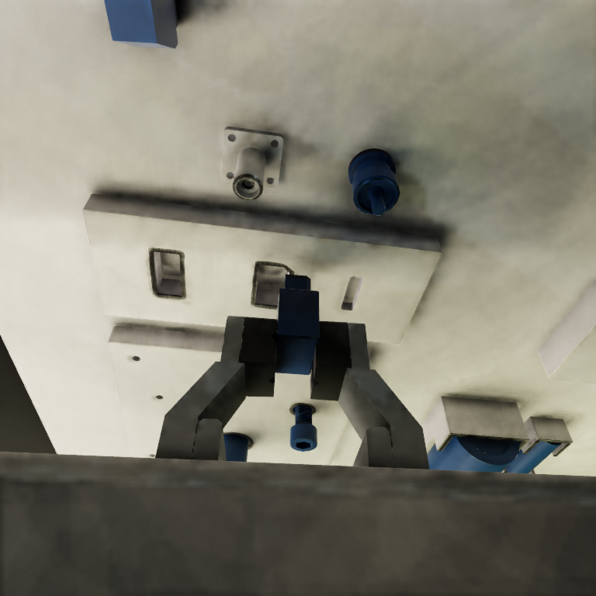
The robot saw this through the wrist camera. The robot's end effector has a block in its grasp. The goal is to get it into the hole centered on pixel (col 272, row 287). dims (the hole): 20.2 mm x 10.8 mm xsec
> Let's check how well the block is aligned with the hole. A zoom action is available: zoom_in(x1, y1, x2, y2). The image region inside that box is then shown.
zoom_in(220, 160, 420, 360)
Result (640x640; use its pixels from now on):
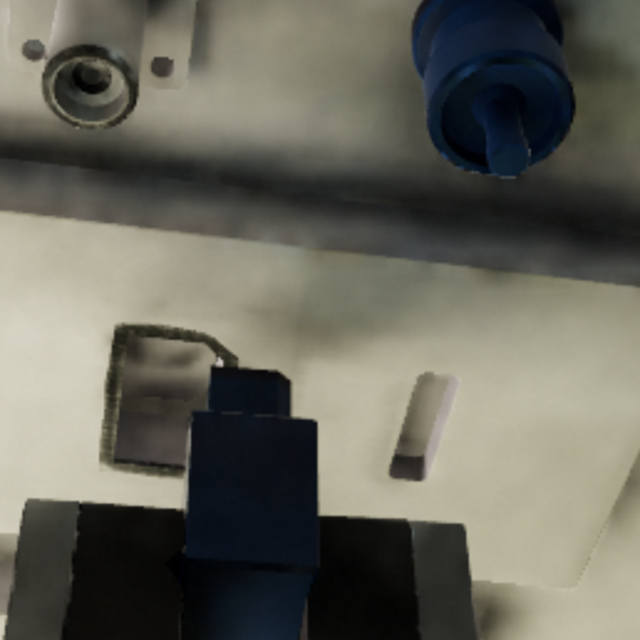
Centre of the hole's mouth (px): [167, 406]
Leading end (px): [243, 420]
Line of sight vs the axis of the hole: 44°
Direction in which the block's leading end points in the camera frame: [0.02, -0.78, 0.62]
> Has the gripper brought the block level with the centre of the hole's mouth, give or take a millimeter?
No
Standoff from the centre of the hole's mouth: 12.3 mm
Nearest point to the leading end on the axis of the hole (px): [162, 487]
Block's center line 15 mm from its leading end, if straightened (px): [241, 532]
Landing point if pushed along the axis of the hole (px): [245, 339]
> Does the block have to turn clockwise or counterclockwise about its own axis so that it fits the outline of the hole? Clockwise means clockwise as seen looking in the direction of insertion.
Clockwise
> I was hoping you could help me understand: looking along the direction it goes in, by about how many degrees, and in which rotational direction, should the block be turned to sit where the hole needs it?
2° clockwise
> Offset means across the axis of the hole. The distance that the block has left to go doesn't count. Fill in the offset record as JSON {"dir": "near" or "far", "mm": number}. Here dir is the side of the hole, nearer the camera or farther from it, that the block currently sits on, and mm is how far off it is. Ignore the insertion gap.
{"dir": "near", "mm": 10.6}
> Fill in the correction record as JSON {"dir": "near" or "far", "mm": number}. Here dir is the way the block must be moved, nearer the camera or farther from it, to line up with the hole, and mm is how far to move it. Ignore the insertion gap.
{"dir": "far", "mm": 10.6}
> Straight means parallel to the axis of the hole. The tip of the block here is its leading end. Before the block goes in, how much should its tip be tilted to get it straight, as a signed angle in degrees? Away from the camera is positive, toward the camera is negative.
+6°
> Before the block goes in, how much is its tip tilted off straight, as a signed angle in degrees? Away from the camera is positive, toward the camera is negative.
-6°
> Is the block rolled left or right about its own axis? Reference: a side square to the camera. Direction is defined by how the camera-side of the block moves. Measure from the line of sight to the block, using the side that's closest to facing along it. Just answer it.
Right
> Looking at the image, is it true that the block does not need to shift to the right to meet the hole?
Yes
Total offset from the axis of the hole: 13.3 mm
